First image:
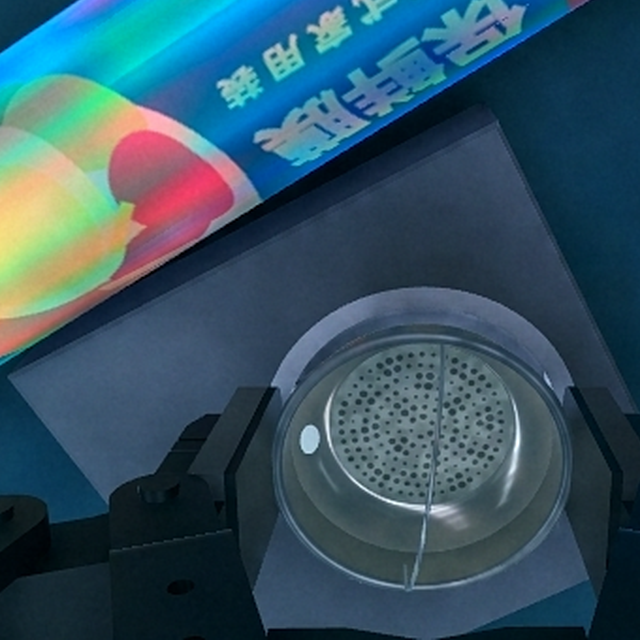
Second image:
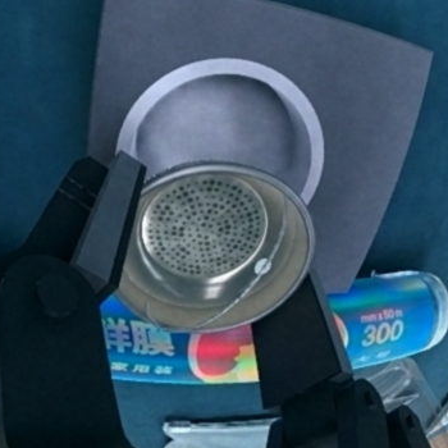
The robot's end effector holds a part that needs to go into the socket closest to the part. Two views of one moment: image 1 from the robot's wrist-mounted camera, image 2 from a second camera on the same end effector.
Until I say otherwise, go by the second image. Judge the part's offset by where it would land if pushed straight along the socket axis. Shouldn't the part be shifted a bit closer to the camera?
Yes

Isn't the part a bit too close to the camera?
No

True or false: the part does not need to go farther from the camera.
True

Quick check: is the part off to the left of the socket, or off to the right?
It's off to the left.
